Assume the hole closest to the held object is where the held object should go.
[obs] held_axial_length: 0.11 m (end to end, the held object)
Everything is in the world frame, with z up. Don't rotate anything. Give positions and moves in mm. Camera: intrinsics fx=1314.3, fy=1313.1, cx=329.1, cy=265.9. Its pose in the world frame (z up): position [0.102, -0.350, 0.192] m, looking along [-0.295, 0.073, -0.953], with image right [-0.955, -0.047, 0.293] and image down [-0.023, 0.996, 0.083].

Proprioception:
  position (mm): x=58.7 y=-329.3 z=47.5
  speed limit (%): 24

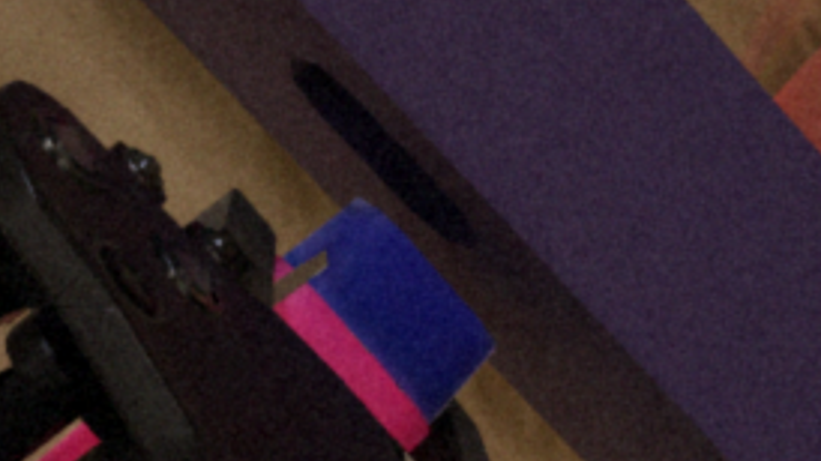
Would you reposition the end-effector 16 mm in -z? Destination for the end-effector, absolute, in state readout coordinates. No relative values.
x=58.7 y=-329.3 z=31.5
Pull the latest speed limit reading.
24%
